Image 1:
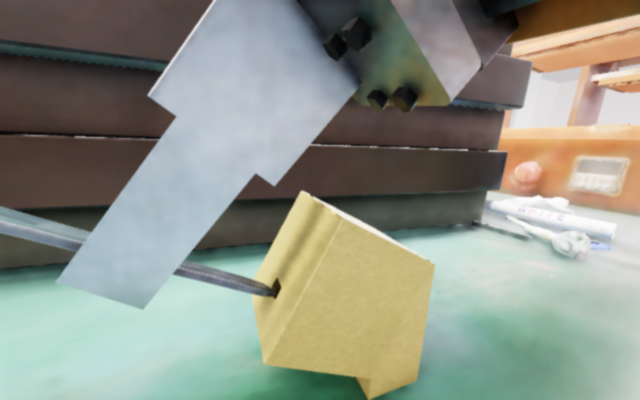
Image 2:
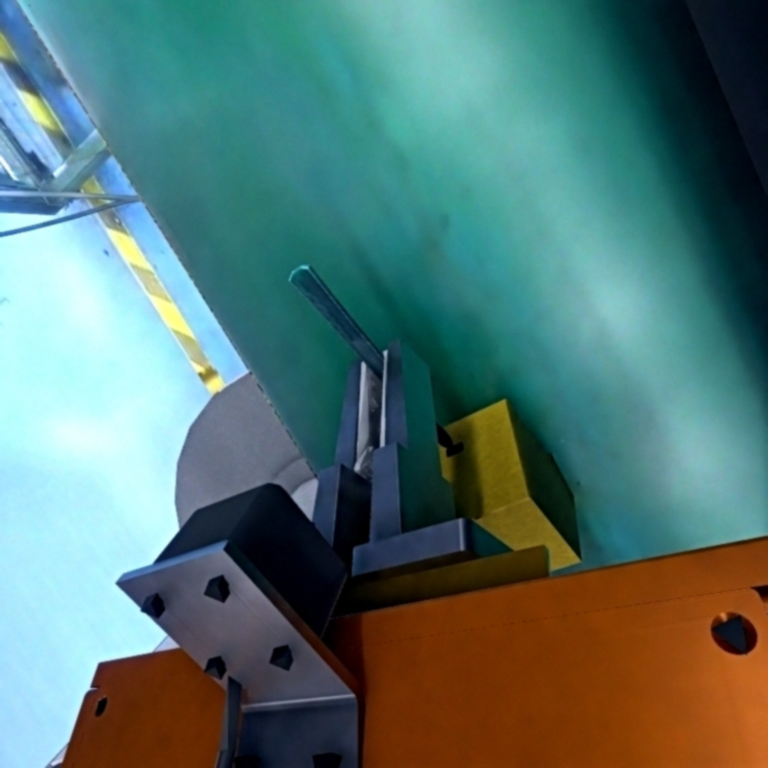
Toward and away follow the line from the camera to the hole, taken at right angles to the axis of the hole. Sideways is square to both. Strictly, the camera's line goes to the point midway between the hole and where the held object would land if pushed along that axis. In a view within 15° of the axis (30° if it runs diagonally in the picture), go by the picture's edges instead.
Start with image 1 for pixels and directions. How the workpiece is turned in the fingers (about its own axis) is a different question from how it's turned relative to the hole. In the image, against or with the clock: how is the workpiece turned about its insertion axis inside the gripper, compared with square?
against the clock
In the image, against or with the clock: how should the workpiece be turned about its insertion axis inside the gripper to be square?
with the clock
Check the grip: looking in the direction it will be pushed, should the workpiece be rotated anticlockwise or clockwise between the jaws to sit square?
It should be rotated clockwise between the jaws.
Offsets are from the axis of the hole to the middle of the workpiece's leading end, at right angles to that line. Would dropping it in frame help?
No
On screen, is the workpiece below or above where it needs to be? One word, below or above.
below
